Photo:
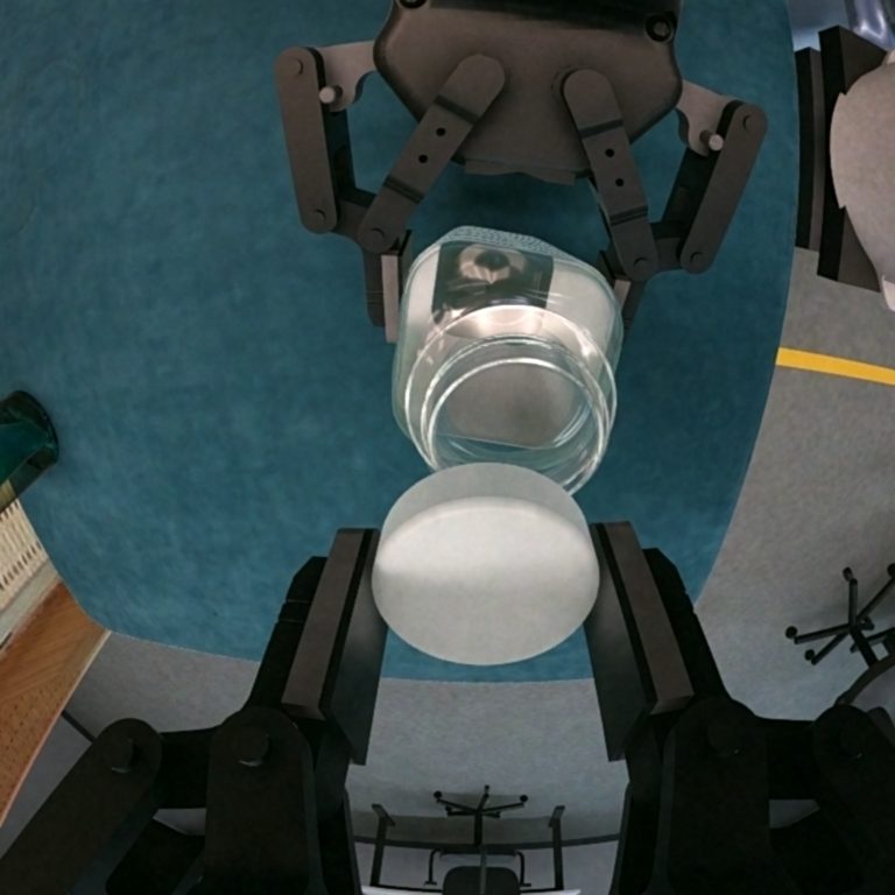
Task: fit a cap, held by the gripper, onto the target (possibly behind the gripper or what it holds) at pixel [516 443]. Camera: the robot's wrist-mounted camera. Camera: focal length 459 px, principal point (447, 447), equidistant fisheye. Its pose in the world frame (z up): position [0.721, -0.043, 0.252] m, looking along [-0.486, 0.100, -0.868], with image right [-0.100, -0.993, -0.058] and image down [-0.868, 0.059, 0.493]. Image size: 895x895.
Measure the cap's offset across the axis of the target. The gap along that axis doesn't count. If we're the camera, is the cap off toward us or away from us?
away from us

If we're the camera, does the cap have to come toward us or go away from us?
toward us

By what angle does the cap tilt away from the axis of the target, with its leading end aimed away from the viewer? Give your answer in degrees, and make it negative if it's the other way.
+3.7

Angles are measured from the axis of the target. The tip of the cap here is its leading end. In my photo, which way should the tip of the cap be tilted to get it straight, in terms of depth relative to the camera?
Toward the camera

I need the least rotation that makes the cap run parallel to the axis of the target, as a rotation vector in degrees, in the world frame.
[-1, -4, 0]

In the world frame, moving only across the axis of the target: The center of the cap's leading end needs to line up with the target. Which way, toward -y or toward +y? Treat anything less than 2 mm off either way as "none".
-y

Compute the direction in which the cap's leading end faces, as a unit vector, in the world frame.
[-0.07, 0.01, -1.00]

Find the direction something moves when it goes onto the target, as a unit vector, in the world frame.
[0.00, 0.00, -1.00]

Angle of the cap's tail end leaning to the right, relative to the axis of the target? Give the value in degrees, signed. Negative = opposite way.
+0.8

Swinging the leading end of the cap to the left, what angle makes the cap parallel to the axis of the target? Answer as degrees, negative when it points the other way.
-0.8

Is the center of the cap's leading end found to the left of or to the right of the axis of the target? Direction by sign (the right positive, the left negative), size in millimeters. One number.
-7.1
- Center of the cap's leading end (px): (485, 554)
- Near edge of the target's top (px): (511, 356)
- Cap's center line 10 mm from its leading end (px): (485, 591)
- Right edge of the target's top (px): (605, 436)
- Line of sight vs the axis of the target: 29.4°
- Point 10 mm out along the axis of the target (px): (521, 473)
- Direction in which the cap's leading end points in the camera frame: [0.05, -0.43, 0.90]
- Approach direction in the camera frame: [0.06, -0.49, 0.87]
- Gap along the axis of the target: 8.7 mm
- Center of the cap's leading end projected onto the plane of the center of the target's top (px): (484, 525)
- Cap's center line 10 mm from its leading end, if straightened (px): (485, 594)
